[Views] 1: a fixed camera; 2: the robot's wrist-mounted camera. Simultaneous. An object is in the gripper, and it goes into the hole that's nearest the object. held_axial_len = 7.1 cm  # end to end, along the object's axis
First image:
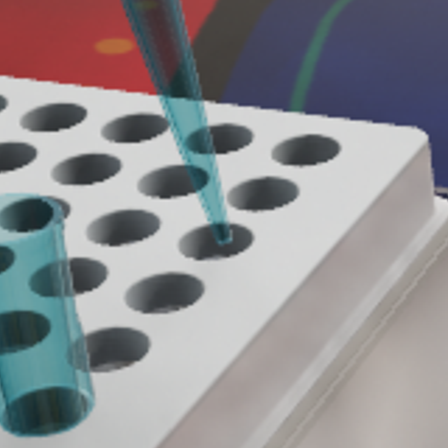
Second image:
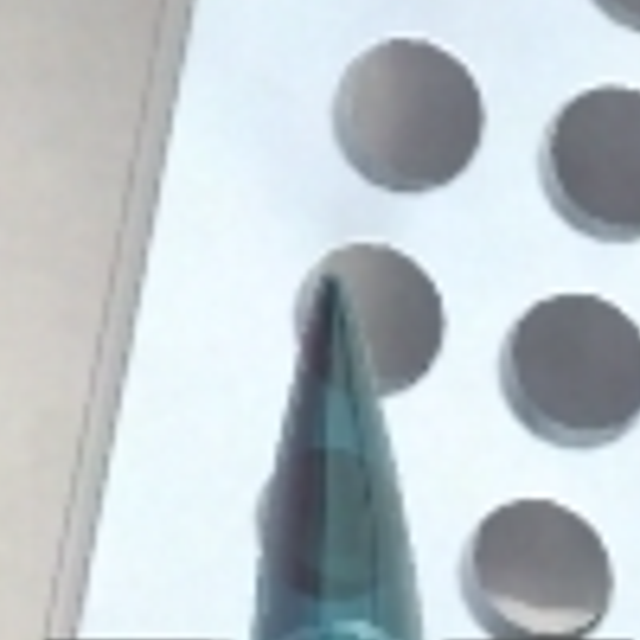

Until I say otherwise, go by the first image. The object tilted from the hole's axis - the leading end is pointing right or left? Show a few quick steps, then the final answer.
Leading end at (224, 241)
20 mm back along its center line: (165, 46)
If it were straight, that would be at (198, 53)
The difference has a component of 32.2 px left
At about 10.77 px/mm, that's 32.2 / 10.77 = 3.0 mm
Its back end leans asin(3.0 / 20) = 9° that way, so its leading end points right
Answer: Right
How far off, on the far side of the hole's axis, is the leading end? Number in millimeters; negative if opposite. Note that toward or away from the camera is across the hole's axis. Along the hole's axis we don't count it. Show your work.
The first image: leading end at (224, 241), hole at (215, 240)
The second image: leading end at (332, 286), hole at (368, 319)
Let g be the gap along the axis, d the offset away from the first image's camera, and s the offset to the right in the first image
s ≈ 0.9 mm
In the first image it looks -0.2 mm out along the axis: 0.88 g + 0.47 d = -0.2
In the second image it looks -2.4 mm across the axis (down is positive): 0.93 d - 0.37 s = -2.4
Solving: g = 1.0 mm, d = -2.2 mm
Answer: -2.2
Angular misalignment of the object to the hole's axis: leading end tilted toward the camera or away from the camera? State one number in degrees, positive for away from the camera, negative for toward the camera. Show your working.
If it were straight, the object would be seen about 62° from end-on
It's seen about 74° from end-on
Its back end leans 74 - 62 = 12° away from the camera, so its leading end points toward the camera
Answer: -12
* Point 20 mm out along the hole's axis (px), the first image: (188, 55)
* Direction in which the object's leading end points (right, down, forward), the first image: [0.22, 0.90, 0.37]
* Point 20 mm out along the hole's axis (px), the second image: (279, 397)
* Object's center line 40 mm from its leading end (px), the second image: (337, 600)
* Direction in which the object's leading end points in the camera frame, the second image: [0.06, -0.16, 0.99]
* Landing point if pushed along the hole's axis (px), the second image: (336, 283)
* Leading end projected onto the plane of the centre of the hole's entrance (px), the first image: (226, 250)
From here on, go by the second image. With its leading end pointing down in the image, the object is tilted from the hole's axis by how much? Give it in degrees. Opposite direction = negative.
-8
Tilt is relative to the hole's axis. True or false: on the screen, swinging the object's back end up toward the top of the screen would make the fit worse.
False
